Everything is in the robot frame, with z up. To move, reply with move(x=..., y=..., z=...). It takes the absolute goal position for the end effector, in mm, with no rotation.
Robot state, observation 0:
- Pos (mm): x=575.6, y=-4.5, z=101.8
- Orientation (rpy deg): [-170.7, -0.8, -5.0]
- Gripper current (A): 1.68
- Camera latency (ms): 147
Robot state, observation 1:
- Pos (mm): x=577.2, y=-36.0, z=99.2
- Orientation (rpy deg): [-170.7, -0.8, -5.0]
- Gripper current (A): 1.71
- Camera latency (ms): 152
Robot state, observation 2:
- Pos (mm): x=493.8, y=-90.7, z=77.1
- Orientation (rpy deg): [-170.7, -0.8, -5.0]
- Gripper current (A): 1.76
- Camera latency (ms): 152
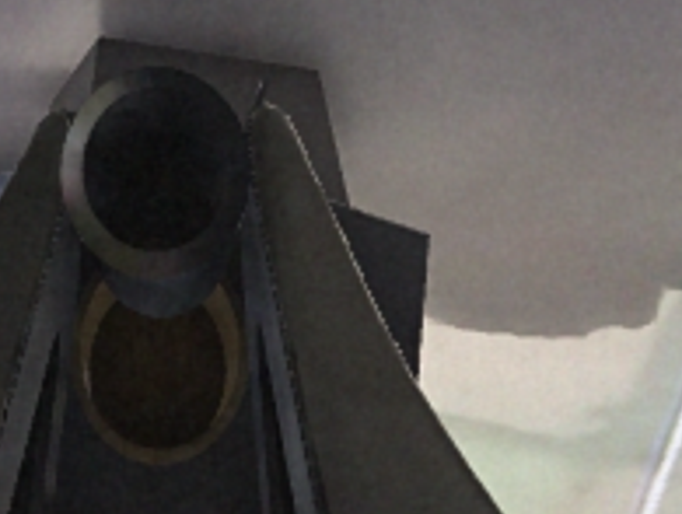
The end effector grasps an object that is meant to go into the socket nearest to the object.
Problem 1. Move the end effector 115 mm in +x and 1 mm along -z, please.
move(x=608.8, y=-90.7, z=76.1)
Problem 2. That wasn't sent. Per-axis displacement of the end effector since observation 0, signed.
x=-81.8, y=-86.2, z=-24.7
